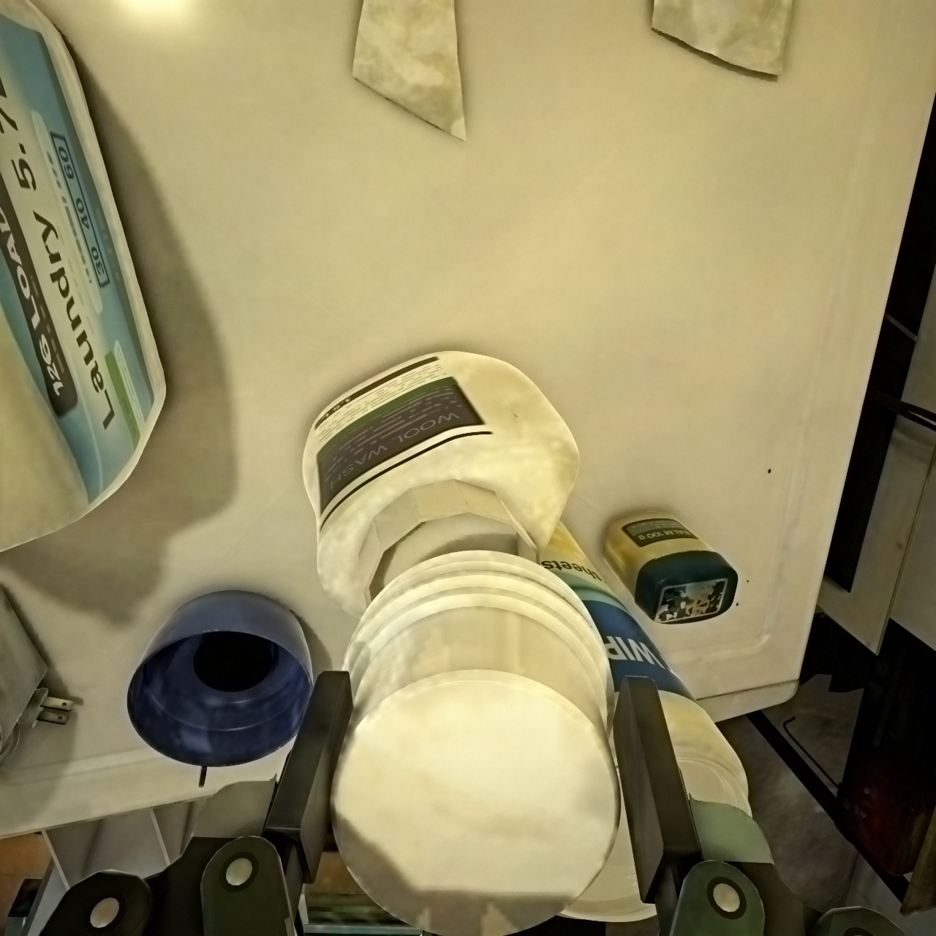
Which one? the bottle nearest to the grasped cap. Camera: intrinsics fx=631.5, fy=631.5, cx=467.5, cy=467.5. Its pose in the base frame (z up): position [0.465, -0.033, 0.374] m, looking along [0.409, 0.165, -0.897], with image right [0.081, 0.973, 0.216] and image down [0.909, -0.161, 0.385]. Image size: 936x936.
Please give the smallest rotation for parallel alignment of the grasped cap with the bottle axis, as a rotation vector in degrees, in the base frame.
[-12, 16, 0]

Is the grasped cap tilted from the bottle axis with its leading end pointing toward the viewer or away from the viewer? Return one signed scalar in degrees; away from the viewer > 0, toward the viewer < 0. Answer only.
18

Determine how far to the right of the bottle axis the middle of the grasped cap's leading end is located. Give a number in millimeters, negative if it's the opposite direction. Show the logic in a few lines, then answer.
Leading end at [474, 667], bottle at [456, 591]
Gap along the axis ≈ 40.4 mm
Pushed straight on, it lands at [449, 590]
Its miss has a component of 6.7 px to the left
Scale that way ≈ 2.83 px/mm
Offset = 6.7 / 2.83 = 2.4 mm
Final answer: -2.4

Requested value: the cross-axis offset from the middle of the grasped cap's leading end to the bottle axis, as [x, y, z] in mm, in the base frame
[0.8, 2.6, 0.0]

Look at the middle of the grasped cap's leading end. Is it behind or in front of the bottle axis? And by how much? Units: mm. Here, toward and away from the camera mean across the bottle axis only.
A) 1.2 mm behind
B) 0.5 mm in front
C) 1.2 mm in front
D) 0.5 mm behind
C

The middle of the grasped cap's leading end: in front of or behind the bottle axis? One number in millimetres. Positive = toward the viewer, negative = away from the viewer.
1.2

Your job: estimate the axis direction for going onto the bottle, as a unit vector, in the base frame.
[0.00, 0.00, -1.00]

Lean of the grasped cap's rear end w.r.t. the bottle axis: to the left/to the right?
left

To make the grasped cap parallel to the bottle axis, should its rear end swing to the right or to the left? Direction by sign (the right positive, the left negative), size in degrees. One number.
8

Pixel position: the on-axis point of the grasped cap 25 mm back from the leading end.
[474, 711]

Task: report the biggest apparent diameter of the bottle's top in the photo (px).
182

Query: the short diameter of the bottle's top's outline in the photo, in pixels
148

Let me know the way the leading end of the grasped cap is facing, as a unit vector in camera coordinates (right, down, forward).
[0.01, -0.14, 0.99]

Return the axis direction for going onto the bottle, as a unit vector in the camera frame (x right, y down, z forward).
[-0.22, -0.39, 0.90]

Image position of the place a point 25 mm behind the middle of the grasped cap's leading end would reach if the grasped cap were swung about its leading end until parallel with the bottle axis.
[496, 731]

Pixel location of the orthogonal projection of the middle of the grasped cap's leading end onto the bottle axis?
[483, 667]

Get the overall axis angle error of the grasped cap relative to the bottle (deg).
20
